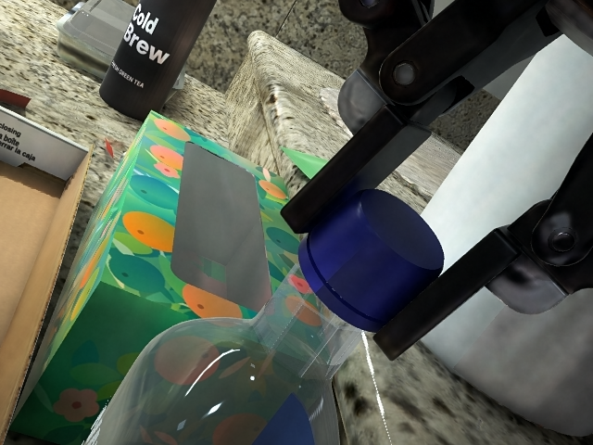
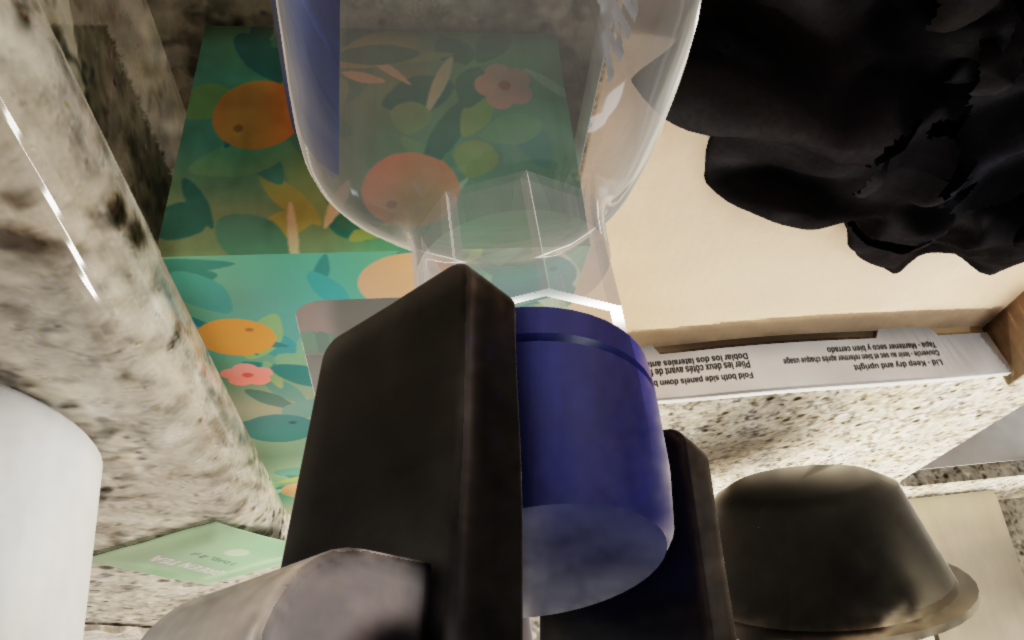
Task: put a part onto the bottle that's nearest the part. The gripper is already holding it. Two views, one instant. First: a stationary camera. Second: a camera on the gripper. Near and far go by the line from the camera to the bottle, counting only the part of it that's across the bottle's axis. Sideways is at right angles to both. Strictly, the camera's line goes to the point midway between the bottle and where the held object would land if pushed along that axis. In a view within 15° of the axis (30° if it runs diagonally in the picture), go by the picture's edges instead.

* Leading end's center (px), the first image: [347, 282]
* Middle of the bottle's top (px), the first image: [330, 296]
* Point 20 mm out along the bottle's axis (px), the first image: [374, 236]
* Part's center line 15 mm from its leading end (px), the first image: [385, 244]
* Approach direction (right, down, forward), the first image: [-0.51, 0.78, 0.36]
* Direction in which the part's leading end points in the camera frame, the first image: [-0.56, 0.65, 0.51]
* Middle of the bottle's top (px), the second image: [527, 349]
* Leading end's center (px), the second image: [515, 393]
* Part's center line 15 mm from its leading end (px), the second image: [532, 508]
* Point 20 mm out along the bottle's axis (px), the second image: [553, 511]
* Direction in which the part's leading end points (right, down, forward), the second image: [-0.12, -0.73, 0.68]
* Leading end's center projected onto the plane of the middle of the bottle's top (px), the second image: [509, 354]
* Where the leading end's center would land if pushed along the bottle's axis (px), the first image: [336, 297]
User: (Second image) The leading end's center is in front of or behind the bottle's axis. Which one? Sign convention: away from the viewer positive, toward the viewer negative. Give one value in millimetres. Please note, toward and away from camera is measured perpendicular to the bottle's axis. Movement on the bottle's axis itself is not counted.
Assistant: 0
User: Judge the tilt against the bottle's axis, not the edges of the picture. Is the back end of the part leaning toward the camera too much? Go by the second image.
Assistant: Yes
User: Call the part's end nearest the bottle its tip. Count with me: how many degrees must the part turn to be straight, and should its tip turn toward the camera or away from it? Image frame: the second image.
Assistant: 12 degrees, toward the camera.
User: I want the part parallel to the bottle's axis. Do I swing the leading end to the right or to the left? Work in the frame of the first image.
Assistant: Right
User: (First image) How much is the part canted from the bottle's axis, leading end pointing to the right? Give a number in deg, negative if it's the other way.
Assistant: -7
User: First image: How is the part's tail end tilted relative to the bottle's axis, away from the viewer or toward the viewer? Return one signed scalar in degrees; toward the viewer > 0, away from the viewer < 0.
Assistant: +9
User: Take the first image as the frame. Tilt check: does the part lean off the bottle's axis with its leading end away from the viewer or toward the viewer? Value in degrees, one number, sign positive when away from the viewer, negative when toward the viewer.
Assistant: +9
